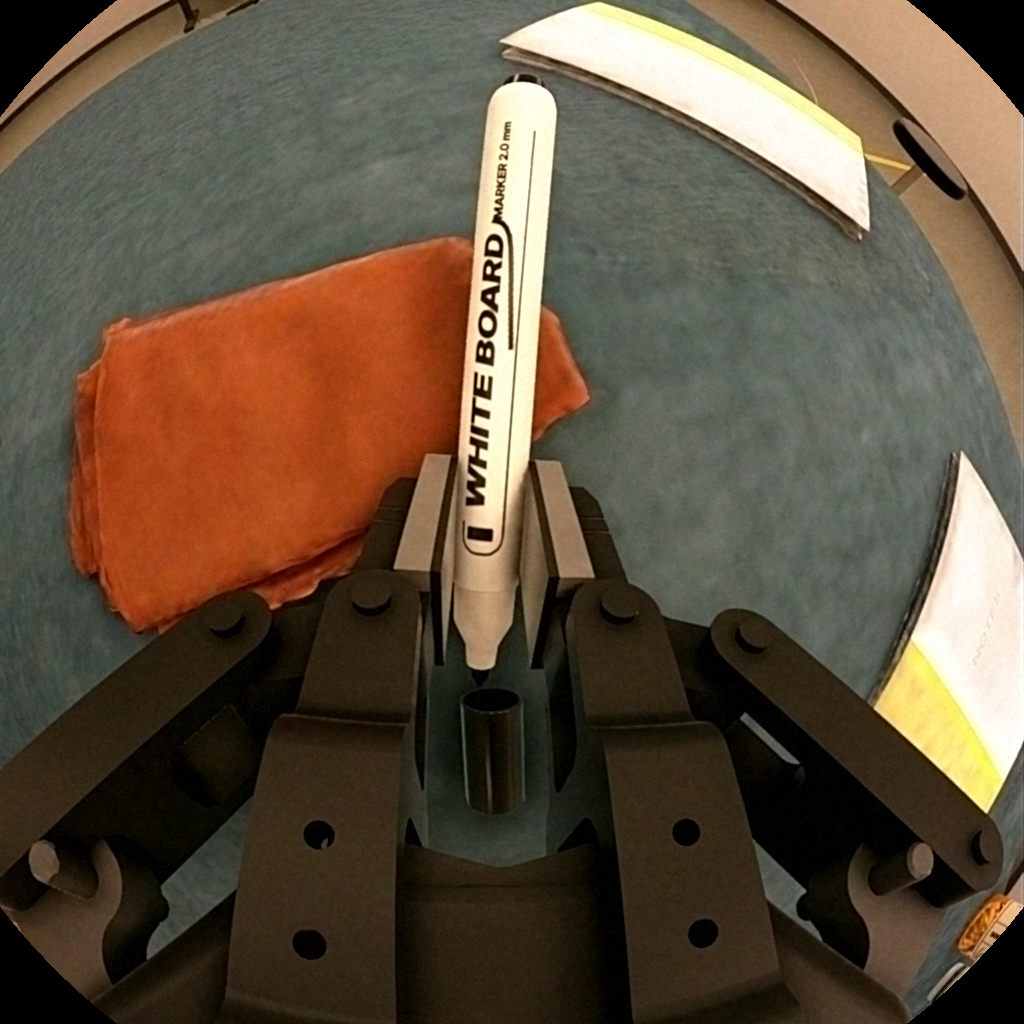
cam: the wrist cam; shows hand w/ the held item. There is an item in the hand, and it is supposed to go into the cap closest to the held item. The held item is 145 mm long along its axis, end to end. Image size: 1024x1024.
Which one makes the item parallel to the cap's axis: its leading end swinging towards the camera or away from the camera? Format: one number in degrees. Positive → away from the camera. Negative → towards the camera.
-10
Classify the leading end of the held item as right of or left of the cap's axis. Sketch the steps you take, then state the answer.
Leading end at (479, 684), cap at (491, 699)
Gap along the axis ≈ 5.1 mm
Pushed straight in, it lands at (480, 703)
Its miss has a component of 10.9 px left
Scale that way ≈ 4.17 px/mm
Offset = 10.9 / 4.17 = 2.6 mm
=> Left
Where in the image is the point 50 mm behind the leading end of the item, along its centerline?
(492, 468)
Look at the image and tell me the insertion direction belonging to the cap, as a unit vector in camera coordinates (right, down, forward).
[0.02, 1.00, 0.01]
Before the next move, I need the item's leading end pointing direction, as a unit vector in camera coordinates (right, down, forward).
[-0.07, 0.98, 0.19]
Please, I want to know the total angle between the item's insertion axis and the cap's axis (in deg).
11 degrees
